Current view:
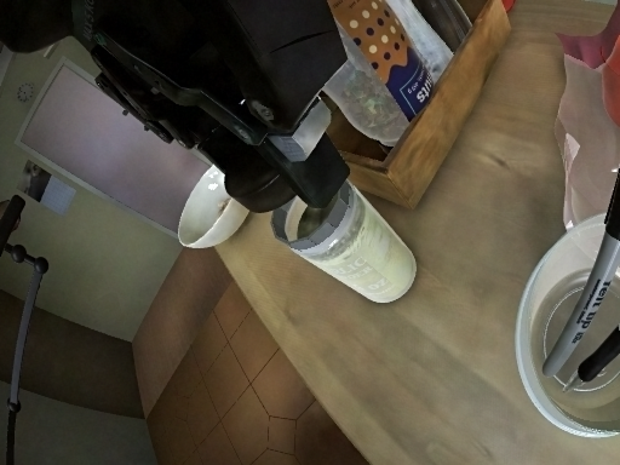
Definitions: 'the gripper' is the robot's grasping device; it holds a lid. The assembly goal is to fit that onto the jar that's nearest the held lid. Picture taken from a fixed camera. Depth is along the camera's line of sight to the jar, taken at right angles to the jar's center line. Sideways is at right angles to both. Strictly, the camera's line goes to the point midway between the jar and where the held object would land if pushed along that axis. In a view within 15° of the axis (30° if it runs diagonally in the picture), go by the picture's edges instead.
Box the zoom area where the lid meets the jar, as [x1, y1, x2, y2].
[210, 70, 440, 300]
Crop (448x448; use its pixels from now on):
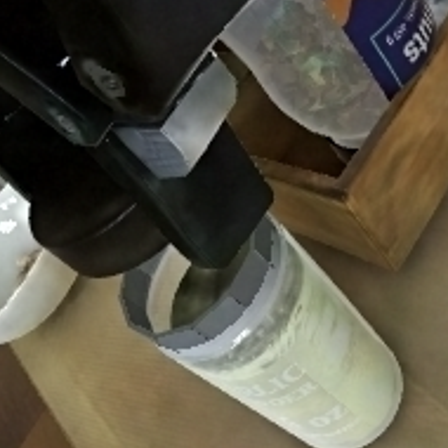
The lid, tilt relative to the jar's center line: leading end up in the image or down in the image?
down
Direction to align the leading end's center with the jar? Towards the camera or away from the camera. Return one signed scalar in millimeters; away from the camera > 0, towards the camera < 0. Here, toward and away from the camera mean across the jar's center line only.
0
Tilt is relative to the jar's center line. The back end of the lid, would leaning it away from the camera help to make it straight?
Yes
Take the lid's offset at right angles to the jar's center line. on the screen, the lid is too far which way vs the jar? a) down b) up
b
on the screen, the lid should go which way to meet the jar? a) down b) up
a
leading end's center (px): [140, 183]
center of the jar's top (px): [182, 256]
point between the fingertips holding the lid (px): [164, 225]
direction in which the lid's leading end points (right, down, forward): [0.58, 0.45, 0.68]
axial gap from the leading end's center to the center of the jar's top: 23 mm
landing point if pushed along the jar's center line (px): [201, 233]
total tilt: 3 degrees
